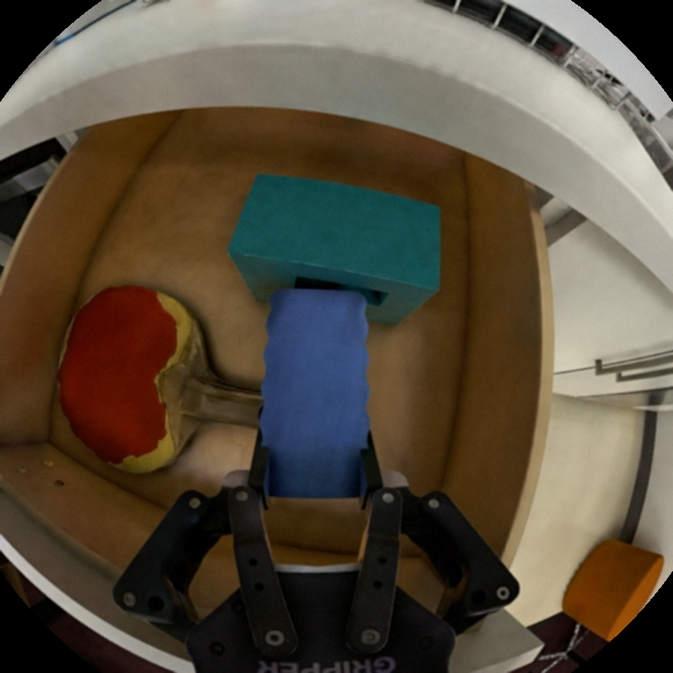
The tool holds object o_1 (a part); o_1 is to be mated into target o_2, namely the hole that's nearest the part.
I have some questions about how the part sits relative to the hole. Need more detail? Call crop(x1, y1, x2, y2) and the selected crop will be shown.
crop(120, 240, 440, 560)
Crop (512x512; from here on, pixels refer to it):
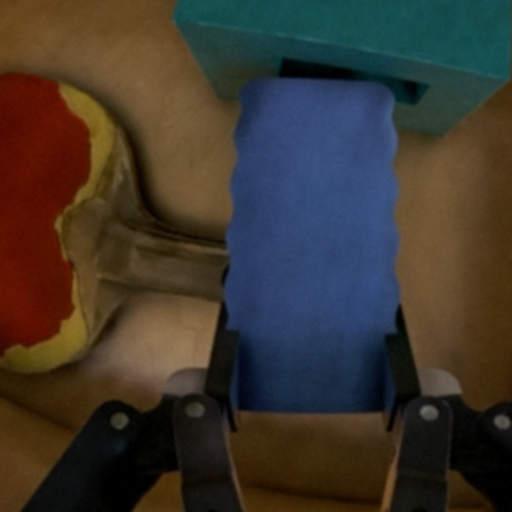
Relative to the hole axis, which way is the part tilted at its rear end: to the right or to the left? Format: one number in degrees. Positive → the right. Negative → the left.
8.3
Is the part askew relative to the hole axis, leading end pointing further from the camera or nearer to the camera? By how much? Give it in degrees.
6.4 deg further
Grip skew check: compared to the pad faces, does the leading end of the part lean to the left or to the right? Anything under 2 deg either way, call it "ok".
ok
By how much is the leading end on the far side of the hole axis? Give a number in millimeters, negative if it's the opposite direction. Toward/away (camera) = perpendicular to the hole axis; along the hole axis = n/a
-1.3
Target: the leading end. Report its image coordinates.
[315, 91]
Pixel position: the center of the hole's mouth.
[349, 81]
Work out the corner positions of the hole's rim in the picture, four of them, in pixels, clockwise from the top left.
[273, 55], [431, 84], [415, 105], [277, 80]
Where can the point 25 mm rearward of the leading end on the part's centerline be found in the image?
[313, 158]
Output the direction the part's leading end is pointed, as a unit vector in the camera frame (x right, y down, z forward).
[0.01, -0.95, 0.31]
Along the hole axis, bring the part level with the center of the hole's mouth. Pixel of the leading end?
[318, 74]
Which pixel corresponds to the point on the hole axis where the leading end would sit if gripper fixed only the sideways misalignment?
[346, 98]
